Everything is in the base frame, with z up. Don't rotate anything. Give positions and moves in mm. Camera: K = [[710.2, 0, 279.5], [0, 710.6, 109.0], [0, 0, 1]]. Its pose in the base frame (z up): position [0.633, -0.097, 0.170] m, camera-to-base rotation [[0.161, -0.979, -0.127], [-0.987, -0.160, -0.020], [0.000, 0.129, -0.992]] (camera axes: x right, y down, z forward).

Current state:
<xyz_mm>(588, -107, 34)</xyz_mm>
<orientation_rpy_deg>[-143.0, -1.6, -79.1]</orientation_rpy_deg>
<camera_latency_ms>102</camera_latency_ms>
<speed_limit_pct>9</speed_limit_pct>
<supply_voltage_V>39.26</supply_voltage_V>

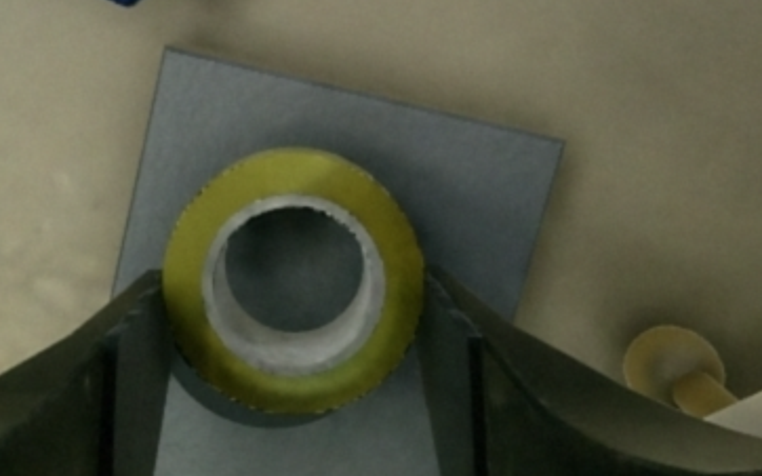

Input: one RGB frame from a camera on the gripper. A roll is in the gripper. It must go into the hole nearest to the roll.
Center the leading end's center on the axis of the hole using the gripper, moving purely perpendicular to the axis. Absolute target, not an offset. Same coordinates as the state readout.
(571, -105, 34)
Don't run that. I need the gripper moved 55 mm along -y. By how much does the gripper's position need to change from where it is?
(0, -55, 0)
